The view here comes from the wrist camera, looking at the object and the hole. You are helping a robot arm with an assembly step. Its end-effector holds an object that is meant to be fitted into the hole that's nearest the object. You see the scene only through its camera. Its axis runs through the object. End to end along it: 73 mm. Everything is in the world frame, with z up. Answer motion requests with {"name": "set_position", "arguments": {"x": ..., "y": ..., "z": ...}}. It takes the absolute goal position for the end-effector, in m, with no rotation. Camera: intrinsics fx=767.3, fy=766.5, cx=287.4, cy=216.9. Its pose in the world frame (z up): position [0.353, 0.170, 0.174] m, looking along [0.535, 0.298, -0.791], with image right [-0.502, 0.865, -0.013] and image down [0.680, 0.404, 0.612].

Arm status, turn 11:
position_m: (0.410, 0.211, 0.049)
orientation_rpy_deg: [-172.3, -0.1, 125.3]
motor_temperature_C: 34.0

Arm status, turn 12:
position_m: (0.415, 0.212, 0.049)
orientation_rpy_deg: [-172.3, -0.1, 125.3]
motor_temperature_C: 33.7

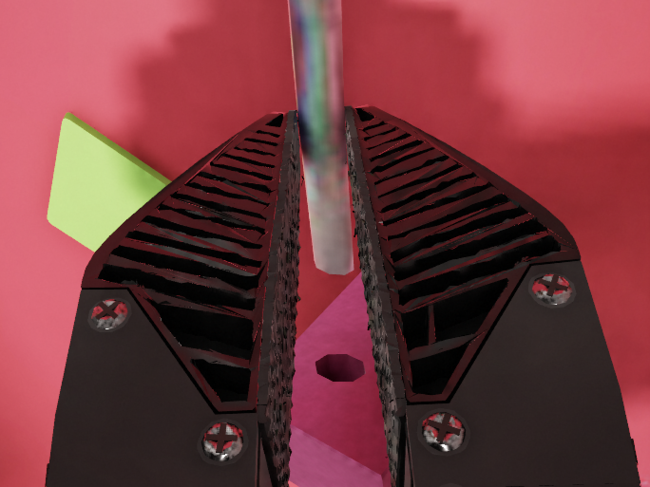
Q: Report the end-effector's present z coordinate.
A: 0.049 m

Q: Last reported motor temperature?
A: 33.7 C

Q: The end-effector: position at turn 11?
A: (0.410, 0.211, 0.049)
